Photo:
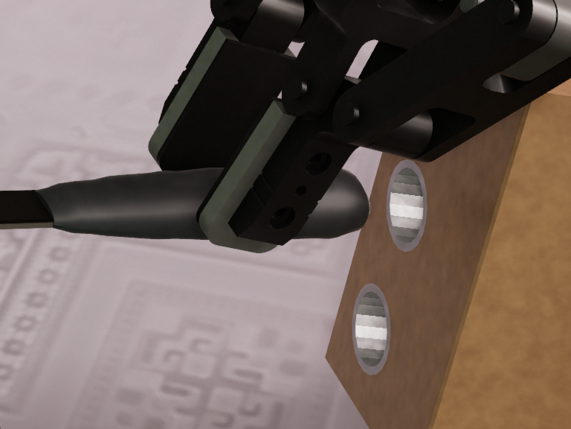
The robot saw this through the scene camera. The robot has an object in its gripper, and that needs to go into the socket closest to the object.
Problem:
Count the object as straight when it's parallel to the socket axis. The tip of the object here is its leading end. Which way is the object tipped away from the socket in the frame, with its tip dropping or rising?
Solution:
rising
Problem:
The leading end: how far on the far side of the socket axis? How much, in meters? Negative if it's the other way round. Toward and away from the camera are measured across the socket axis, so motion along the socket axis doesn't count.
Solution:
-0.004
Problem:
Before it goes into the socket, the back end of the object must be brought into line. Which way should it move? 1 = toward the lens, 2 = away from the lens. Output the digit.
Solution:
2
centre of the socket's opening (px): (406, 205)
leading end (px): (359, 200)
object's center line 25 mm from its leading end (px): (272, 201)
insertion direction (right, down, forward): [0.93, 0.11, 0.35]
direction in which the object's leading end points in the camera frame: [0.86, -0.02, 0.51]
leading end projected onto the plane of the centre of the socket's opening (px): (412, 206)
